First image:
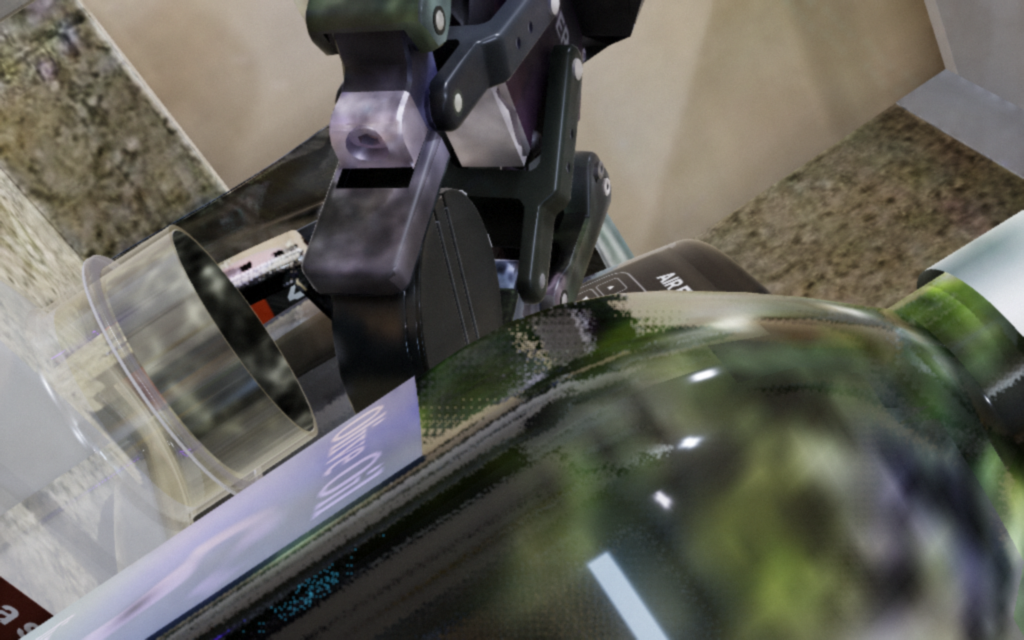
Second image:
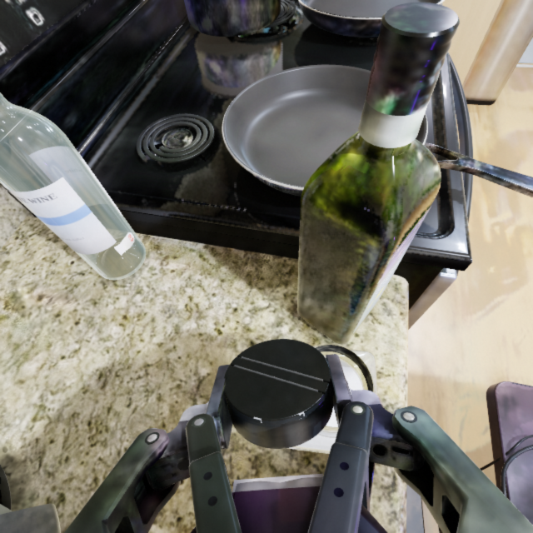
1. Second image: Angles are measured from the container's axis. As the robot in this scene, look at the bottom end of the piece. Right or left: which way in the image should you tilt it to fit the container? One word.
left
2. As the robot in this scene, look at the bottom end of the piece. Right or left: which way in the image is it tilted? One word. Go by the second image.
right
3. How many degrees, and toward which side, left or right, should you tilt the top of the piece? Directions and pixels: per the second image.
5 degrees, right
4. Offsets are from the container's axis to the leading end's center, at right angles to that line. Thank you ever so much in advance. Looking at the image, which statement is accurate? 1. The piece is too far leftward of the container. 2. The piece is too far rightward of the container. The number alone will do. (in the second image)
1
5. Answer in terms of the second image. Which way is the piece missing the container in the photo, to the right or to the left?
It's missing it to the left.
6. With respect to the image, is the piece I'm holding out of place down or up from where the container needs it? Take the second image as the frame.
down
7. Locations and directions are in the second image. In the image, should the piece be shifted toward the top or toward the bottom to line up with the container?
Toward the top
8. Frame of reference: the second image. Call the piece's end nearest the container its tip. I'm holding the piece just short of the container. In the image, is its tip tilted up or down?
Down
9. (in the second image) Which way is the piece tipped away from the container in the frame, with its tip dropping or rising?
dropping
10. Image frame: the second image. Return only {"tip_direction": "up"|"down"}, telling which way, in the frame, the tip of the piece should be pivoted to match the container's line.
{"tip_direction": "up"}
